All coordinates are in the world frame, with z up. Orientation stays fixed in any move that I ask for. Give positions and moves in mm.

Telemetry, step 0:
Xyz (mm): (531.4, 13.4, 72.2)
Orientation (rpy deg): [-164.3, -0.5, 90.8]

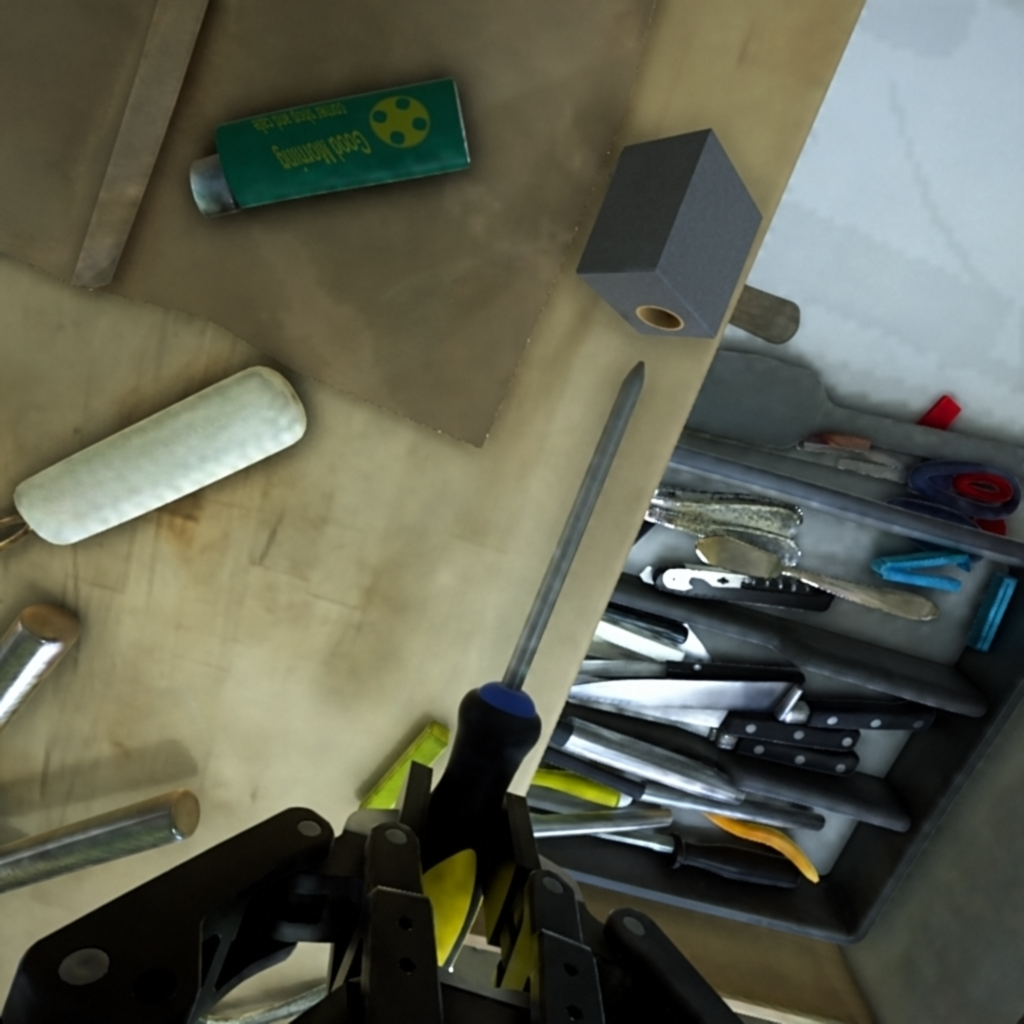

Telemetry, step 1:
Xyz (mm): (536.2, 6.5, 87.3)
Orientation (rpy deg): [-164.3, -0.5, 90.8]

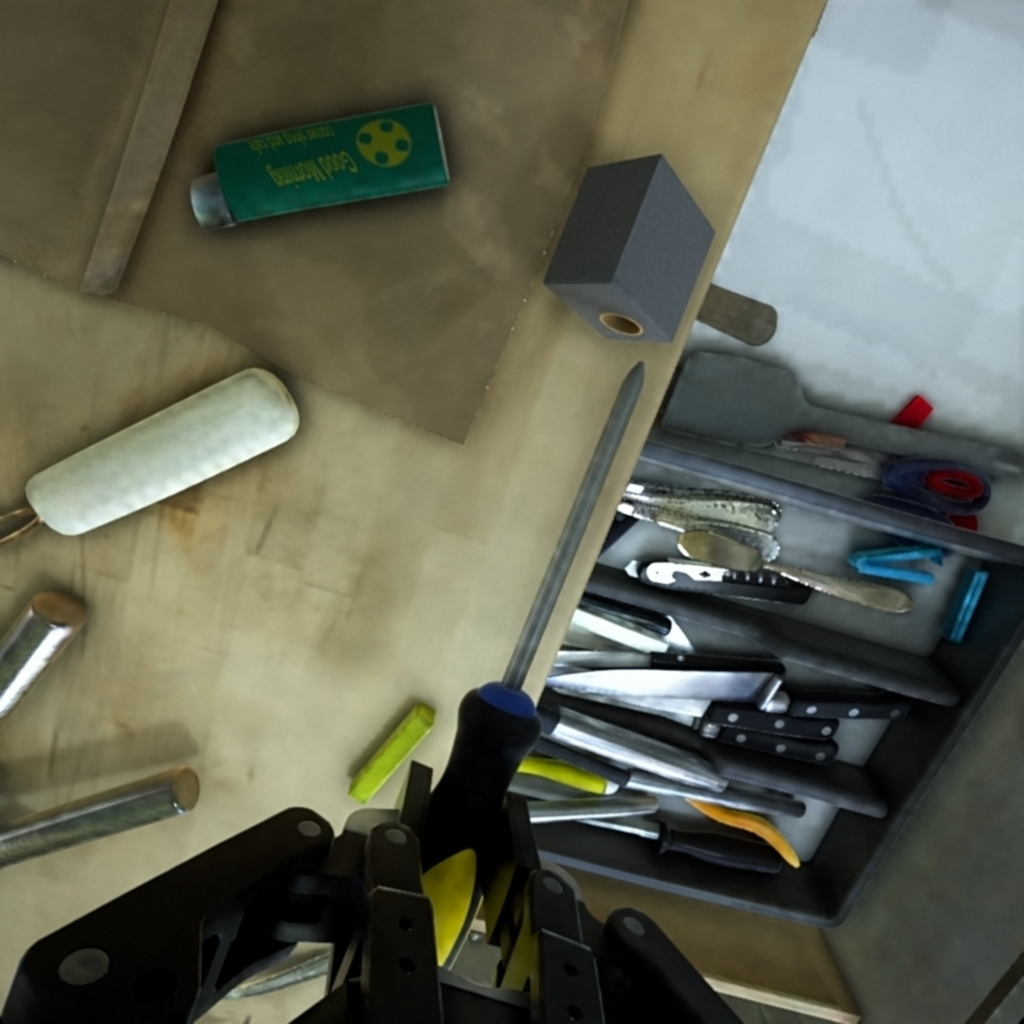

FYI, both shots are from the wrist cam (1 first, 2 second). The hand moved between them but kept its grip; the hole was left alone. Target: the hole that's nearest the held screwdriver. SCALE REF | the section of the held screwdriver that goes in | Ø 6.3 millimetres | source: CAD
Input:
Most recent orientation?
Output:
[-164.3, -0.5, 90.8]
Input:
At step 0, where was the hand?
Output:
(531.4, 13.4, 72.2)
